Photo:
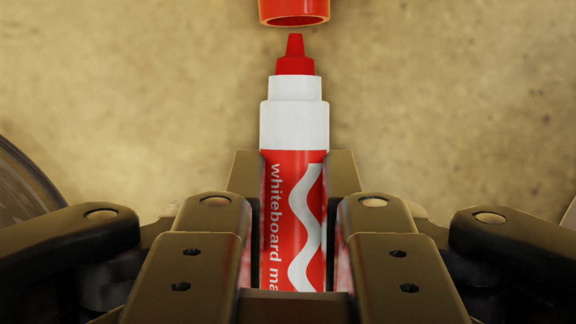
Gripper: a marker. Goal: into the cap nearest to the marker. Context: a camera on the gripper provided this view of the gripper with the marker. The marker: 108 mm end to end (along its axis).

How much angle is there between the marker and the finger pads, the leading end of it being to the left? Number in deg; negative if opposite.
1
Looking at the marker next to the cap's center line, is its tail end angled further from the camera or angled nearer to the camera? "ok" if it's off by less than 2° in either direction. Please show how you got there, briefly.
If it were straight, the marker would be seen about 82° from end-on
It's seen about 82° from end-on
Its tail end leans 82 - 82 = 0°
=> ok
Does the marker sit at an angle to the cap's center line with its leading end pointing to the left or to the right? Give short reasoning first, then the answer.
Leading end at [295, 34]
50 mm back along its center line: [293, 245]
If it were straight, that would be at [304, 245]
The difference has a component of 11.7 px to the left
At about 4.19 px/mm, that's 11.7 / 4.19 = 2.8 mm
Its tail end leans asin(2.8 / 50) = 3° that way, so its leading end points to the right
=> right
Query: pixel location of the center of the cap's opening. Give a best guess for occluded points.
[294, 21]
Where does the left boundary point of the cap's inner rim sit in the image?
[266, 22]
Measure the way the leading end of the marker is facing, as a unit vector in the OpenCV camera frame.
[0.01, -1.00, -0.05]
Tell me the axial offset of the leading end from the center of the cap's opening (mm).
2.9 mm
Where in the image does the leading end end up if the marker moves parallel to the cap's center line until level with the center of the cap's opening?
[294, 21]
